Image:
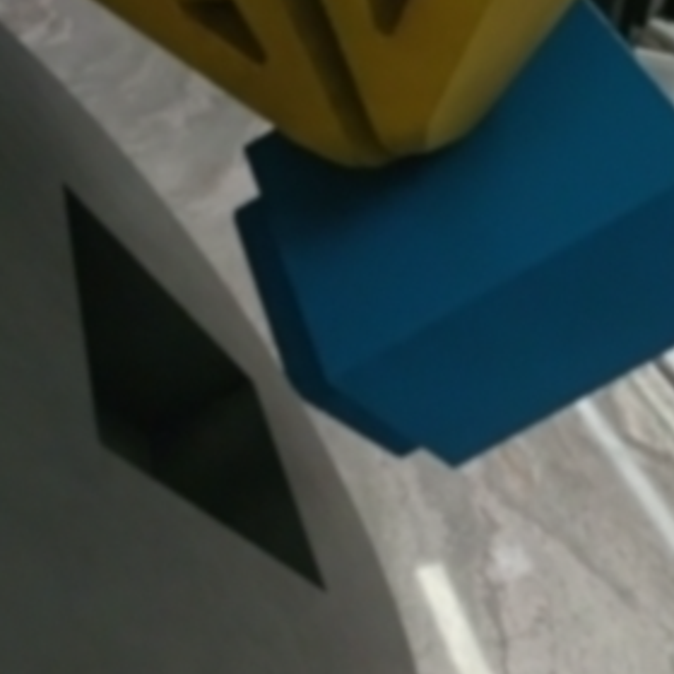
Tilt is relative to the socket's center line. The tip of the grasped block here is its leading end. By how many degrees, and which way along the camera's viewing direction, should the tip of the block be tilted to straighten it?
10° toward the camera
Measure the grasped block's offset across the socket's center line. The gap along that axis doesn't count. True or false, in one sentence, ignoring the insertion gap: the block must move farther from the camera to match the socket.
False, it must not move farther from the camera.
